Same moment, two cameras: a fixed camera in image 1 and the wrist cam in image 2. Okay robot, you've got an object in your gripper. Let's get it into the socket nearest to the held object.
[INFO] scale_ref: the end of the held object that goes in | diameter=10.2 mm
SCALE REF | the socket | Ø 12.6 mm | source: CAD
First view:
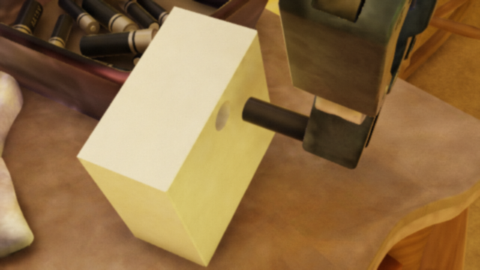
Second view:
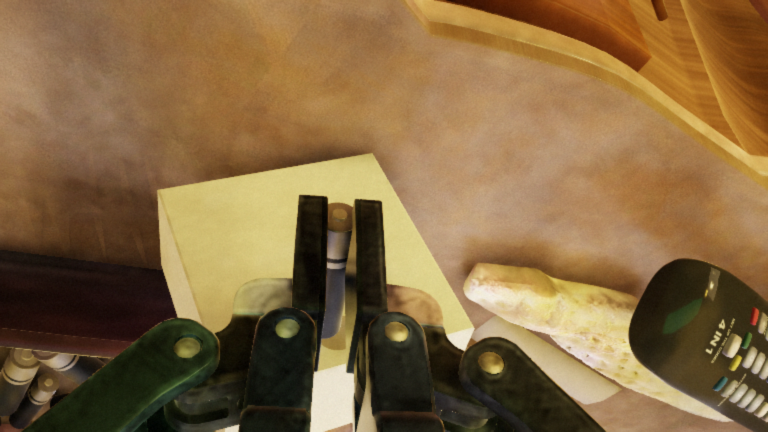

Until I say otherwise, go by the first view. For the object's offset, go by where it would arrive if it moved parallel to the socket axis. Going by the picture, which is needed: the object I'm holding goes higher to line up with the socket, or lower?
lower
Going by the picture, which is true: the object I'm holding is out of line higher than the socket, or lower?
higher
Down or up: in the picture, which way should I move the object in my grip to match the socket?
down
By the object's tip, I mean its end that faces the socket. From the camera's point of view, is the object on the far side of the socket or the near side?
The far side
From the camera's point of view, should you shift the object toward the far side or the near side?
The near side
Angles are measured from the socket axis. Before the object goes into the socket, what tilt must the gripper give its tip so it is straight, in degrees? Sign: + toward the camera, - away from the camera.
-2.2°
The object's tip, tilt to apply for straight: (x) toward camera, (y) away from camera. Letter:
y
